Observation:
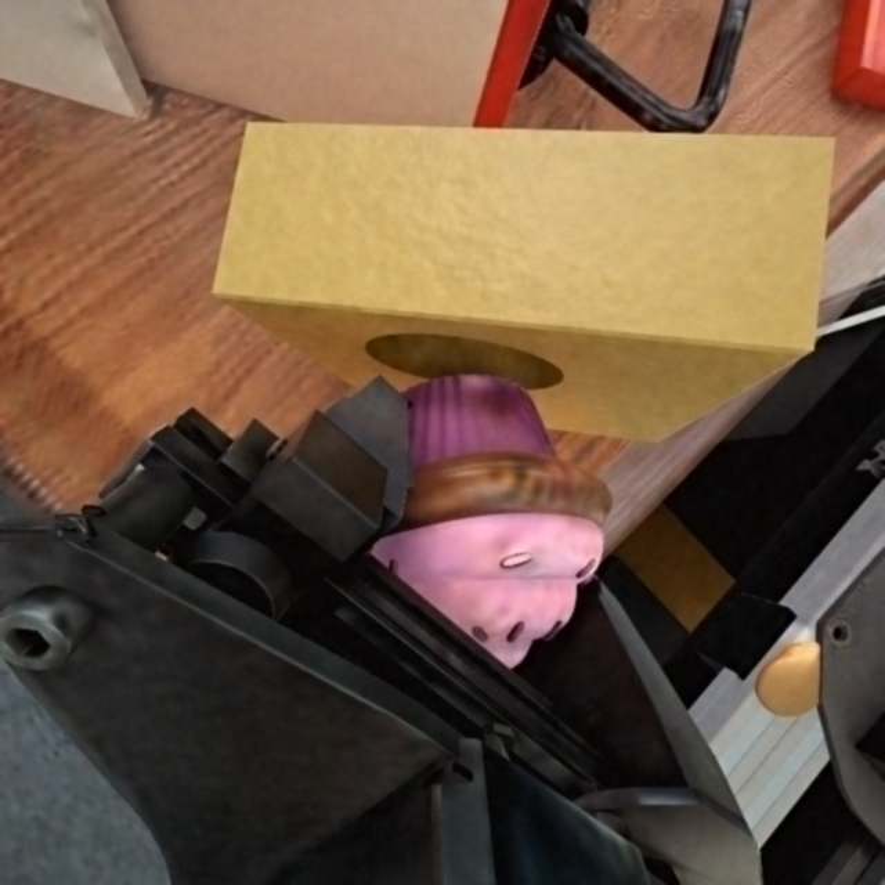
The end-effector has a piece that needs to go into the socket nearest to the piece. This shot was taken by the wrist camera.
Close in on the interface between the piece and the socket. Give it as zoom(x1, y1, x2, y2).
zoom(250, 310, 730, 790)
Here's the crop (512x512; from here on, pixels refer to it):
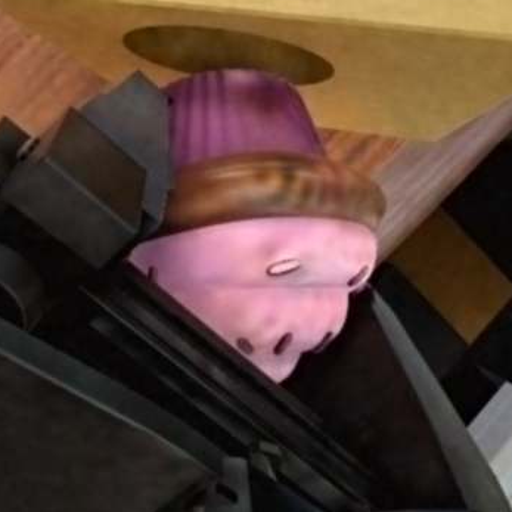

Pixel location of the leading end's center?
(221, 103)

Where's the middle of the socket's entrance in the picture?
(227, 60)

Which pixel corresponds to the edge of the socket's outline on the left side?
(122, 43)

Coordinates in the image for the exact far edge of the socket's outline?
(224, 81)

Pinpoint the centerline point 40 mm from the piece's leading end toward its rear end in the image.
(242, 312)

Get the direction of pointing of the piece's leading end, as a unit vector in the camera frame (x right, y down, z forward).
[-0.08, -0.93, 0.37]

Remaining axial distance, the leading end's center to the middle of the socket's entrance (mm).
7.2 mm

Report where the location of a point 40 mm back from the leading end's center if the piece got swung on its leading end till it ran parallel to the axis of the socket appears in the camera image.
(189, 306)

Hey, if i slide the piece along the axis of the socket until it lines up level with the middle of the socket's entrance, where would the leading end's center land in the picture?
(227, 68)

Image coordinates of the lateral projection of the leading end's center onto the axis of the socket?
(221, 97)

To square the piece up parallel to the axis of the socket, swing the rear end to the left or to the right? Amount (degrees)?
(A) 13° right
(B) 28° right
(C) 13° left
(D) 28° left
C

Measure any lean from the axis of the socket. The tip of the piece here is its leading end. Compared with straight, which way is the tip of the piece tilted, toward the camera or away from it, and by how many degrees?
Away from the camera, 17°

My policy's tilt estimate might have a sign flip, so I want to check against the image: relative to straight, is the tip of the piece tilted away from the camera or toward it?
The tip is tilted away from the camera.

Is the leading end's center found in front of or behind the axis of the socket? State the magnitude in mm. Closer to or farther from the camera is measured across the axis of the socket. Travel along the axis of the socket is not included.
Behind, 6.6 mm

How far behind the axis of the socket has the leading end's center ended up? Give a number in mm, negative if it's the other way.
6.6

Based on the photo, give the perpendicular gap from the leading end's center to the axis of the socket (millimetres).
6.6 mm

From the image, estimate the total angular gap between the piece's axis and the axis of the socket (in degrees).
21°
